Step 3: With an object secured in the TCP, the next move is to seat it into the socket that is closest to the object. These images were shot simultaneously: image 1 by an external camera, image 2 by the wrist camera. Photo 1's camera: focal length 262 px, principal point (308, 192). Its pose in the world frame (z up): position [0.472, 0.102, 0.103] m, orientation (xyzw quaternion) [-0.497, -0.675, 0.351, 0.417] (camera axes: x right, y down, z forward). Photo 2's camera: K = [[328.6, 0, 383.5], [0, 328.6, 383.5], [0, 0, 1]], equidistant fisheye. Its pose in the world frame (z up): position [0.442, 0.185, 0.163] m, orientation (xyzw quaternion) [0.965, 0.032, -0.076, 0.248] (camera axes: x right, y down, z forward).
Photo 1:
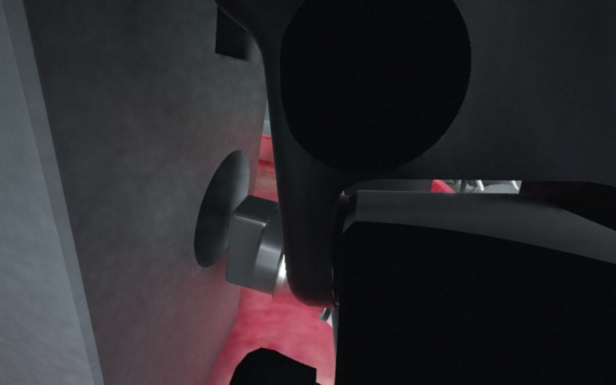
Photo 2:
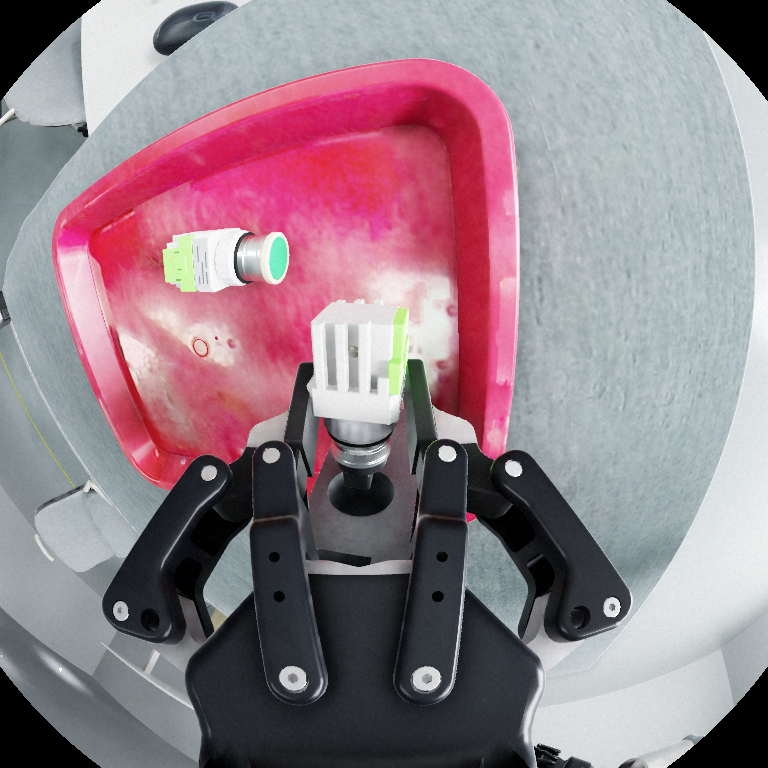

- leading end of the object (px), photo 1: (235, 237)
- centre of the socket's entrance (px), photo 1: (227, 208)
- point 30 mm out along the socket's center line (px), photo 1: (350, 242)
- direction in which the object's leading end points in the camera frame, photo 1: [-0.97, -0.25, 0.07]
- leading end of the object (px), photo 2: (361, 472)
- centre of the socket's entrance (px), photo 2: (360, 490)
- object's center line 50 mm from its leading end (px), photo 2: (359, 369)
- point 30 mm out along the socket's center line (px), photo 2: (359, 434)
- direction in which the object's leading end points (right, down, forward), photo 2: [-0.03, 0.87, 0.50]
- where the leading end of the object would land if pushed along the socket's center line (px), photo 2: (361, 475)
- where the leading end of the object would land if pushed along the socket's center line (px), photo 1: (226, 234)

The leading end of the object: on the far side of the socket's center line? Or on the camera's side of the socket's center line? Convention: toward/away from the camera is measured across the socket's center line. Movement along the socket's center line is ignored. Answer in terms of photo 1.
far side

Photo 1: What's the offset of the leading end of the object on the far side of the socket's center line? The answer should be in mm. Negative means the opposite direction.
+6

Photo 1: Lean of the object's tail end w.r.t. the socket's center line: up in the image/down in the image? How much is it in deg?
0°

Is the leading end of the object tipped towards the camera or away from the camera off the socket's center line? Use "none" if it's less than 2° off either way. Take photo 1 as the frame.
none

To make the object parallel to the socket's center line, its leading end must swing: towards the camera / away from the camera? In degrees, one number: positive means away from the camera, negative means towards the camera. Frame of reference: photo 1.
-1

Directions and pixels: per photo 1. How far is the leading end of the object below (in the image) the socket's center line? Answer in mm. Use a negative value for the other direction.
+6

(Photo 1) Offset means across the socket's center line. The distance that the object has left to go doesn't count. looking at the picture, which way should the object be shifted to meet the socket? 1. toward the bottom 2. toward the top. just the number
2

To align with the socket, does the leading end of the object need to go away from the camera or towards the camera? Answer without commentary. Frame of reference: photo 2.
towards

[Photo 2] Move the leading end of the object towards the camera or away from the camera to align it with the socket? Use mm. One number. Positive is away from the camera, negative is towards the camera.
-9
